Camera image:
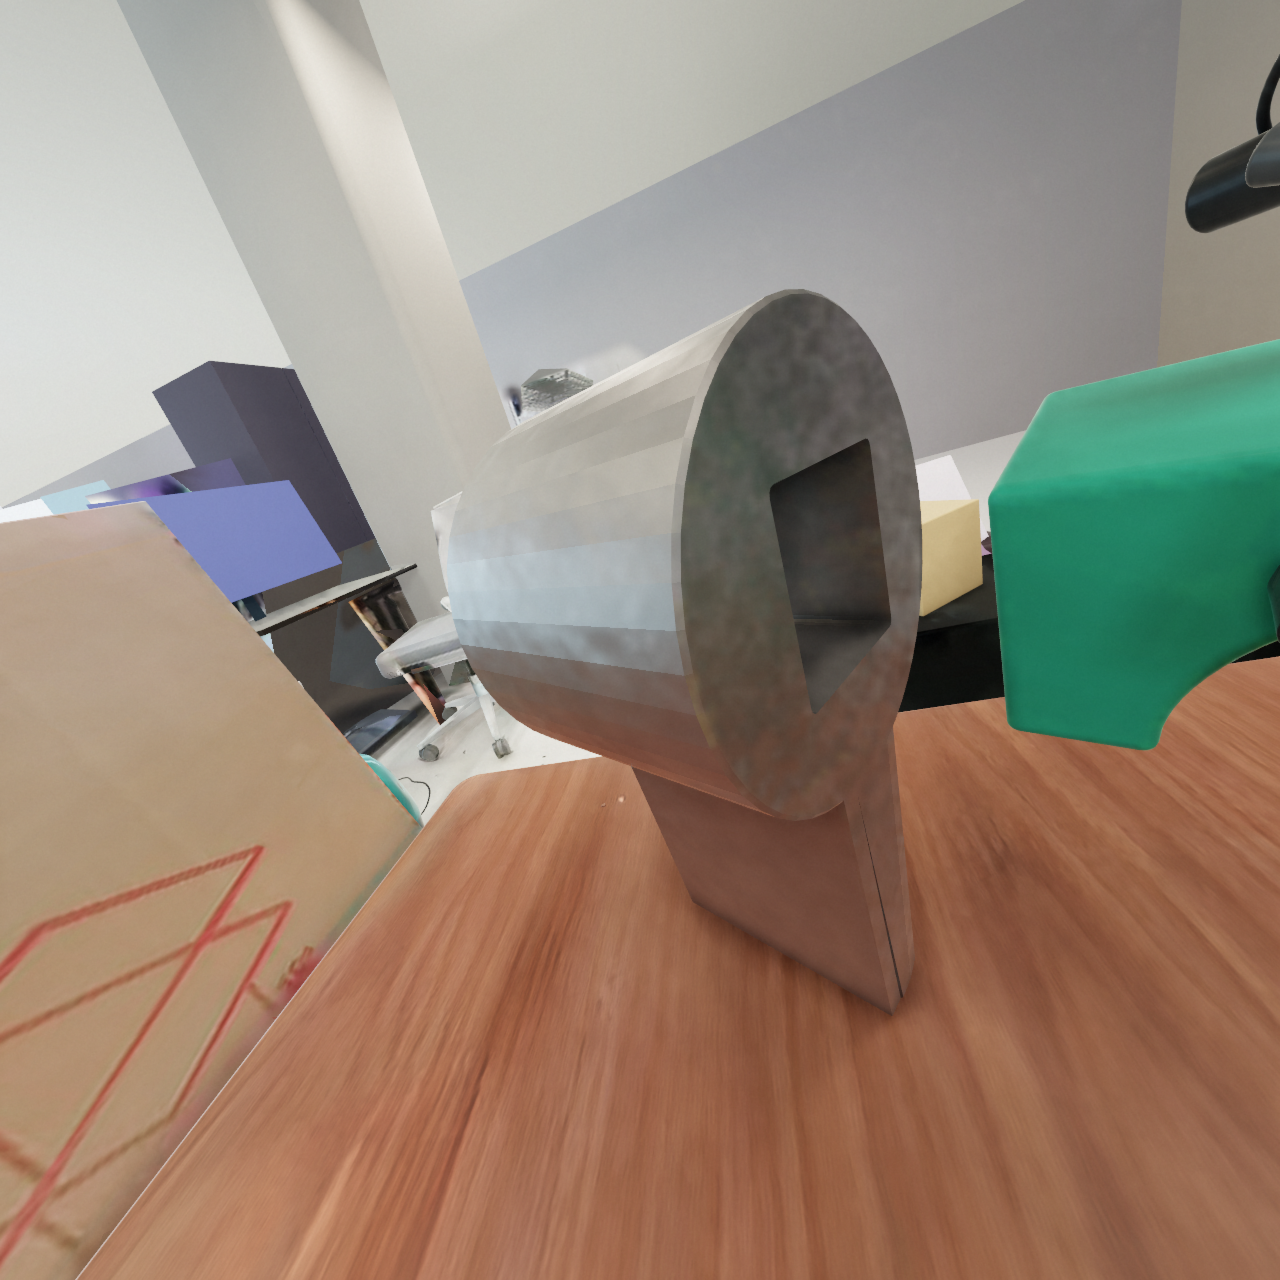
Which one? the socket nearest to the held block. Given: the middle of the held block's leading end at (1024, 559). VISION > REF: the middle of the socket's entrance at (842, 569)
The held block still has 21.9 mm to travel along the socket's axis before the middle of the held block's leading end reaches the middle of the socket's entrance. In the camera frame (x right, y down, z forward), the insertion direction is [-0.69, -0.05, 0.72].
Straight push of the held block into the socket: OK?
Not yet. Roll the held block 9.8° clockwise, as seen from its rear end. Then slide it straight in.
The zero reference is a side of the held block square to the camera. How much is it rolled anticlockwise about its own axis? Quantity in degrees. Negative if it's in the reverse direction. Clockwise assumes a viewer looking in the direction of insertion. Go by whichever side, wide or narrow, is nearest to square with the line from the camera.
29.2
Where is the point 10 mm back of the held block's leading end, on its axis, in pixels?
(1145, 554)
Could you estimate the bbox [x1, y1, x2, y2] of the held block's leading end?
[983, 390, 1049, 733]
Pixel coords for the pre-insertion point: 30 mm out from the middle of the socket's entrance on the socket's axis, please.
(1120, 555)
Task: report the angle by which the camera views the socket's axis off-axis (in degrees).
66.0
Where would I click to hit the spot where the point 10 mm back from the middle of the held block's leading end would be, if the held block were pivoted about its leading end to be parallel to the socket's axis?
(1145, 553)
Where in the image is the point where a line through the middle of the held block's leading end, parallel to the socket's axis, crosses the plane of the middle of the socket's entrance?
(842, 568)
